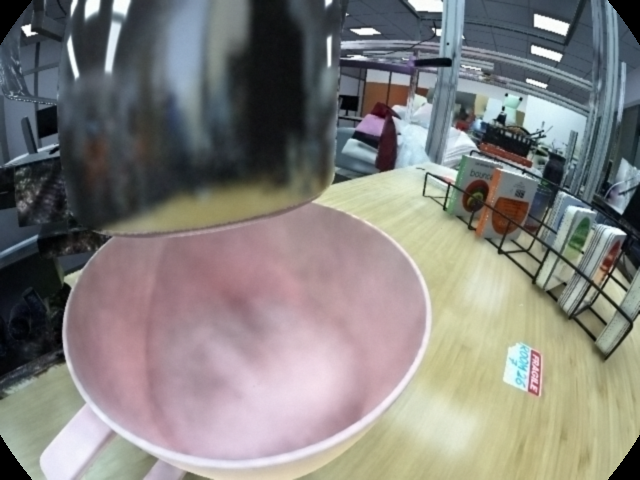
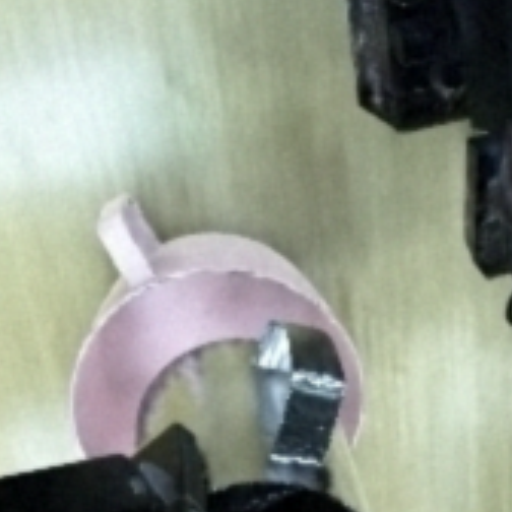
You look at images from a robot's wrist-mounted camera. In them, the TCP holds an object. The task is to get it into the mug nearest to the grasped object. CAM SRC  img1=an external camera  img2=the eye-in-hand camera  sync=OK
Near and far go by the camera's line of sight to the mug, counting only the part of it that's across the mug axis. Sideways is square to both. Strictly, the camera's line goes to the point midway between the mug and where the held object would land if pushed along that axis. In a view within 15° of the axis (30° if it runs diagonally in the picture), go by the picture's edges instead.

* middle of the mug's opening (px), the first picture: [238, 262]
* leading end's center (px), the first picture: [200, 175]
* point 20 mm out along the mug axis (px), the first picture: [233, 205]
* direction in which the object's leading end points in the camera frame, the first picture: [-0.08, 0.86, 0.50]
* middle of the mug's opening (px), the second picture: [216, 409]
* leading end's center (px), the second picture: [235, 428]
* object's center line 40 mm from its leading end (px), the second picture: [245, 490]
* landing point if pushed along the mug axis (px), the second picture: [230, 392]
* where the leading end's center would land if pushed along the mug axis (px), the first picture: [210, 260]
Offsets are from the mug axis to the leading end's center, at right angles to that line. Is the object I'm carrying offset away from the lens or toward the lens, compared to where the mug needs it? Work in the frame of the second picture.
It's offset toward the lens.
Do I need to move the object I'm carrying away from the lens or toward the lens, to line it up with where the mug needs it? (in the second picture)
I need to move it away from the lens.
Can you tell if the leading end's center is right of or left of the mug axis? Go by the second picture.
right
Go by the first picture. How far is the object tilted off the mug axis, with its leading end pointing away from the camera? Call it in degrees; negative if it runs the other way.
0
